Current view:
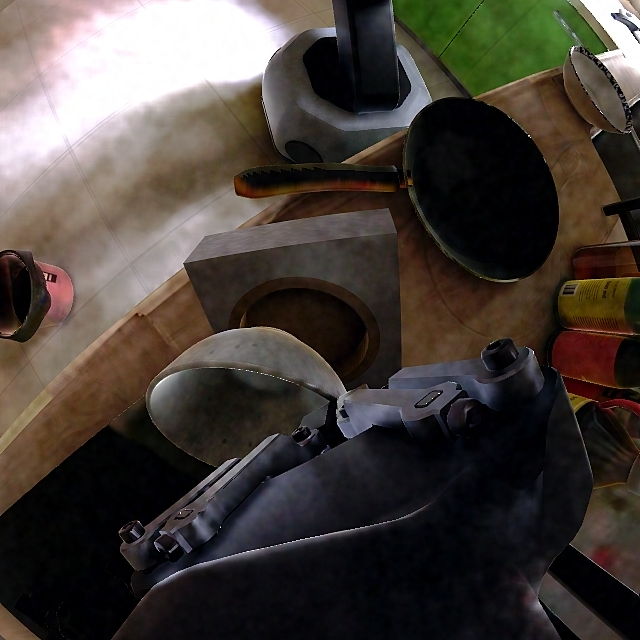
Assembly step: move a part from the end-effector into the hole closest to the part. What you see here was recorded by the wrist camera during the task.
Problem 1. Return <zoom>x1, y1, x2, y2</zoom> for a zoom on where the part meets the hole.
<zoom>140, 250, 430, 540</zoom>
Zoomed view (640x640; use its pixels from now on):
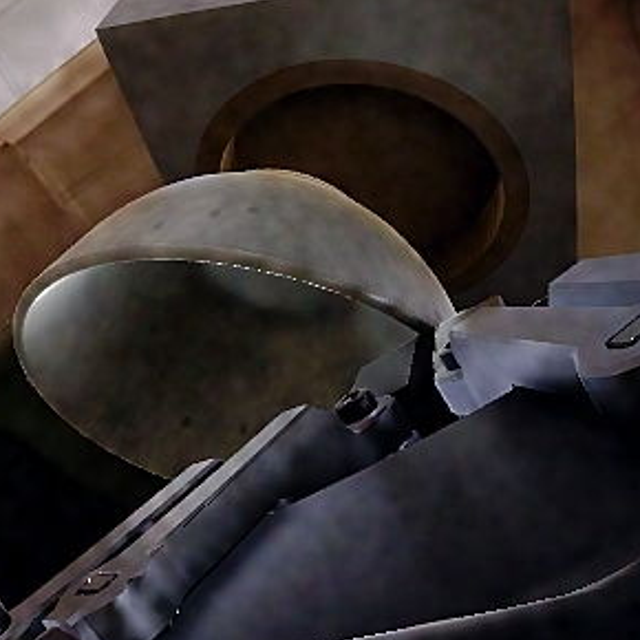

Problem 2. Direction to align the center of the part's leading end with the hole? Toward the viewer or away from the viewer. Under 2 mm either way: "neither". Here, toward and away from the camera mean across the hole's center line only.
away

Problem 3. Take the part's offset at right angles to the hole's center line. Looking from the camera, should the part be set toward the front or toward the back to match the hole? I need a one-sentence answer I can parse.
It should be set toward the back.

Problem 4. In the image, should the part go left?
No

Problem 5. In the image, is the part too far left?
Yes

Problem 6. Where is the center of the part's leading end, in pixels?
(284, 235)

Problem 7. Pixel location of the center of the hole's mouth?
(359, 204)

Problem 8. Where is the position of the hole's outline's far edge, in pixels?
(337, 293)

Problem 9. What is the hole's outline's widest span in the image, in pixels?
286

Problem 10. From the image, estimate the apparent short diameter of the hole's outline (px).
211

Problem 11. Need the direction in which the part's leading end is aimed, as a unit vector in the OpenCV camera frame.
[0.06, -0.65, 0.76]

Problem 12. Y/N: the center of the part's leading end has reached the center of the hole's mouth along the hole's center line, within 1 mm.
no

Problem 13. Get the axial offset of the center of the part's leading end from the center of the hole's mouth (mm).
22.9

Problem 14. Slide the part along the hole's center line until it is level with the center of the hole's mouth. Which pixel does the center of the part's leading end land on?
(297, 181)
